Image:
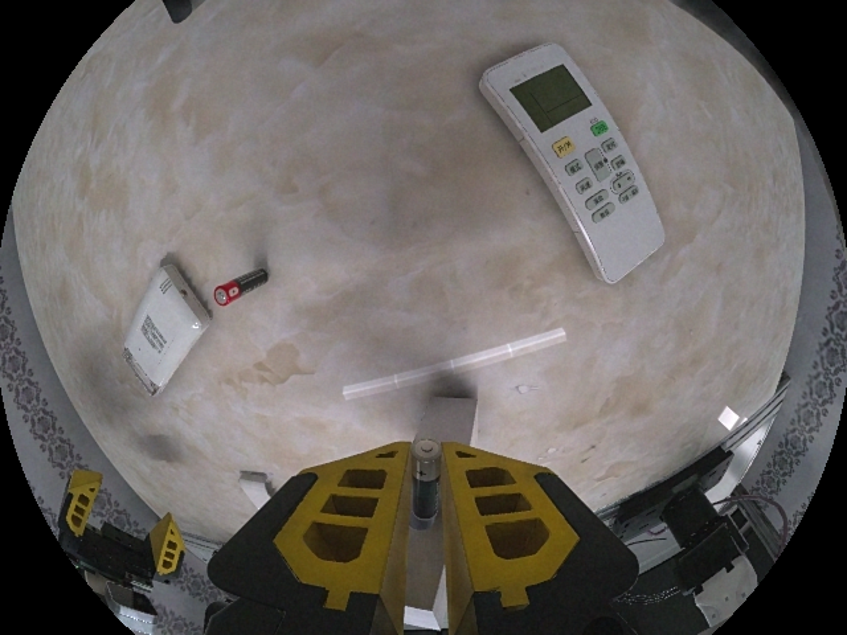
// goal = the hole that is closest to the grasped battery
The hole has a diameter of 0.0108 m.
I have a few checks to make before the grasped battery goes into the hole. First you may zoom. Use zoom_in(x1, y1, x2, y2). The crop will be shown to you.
zoom_in(340, 410, 480, 550)
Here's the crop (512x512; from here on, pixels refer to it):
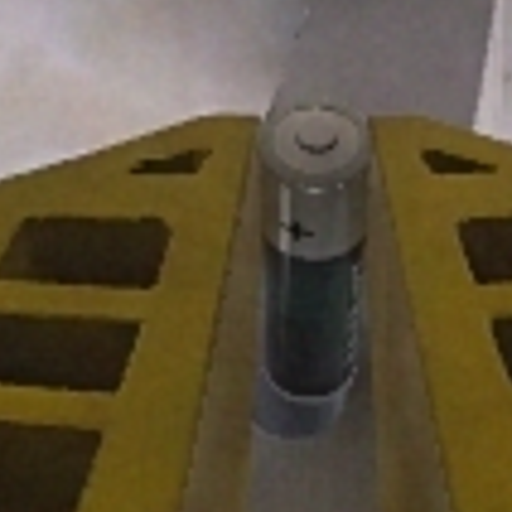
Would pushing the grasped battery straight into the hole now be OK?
No. Tilt the grasped battery's tail end 5° to the left and 6° away from the viewer, pivoting on its leading end. Shift the grasped battery 2.4 mm to the left and 1.9 mm toward the viewer. Then guide it straight in.
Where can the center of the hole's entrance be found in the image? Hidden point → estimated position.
(294, 398)
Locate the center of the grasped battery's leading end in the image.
(310, 368)
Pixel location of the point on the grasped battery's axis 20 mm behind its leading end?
(312, 280)
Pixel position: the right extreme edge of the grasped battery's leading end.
(354, 362)
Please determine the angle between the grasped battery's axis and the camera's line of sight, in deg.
27
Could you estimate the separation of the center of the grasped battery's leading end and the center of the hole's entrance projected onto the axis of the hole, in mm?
2.9
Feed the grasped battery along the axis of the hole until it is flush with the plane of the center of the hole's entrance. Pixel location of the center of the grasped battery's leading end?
(312, 381)
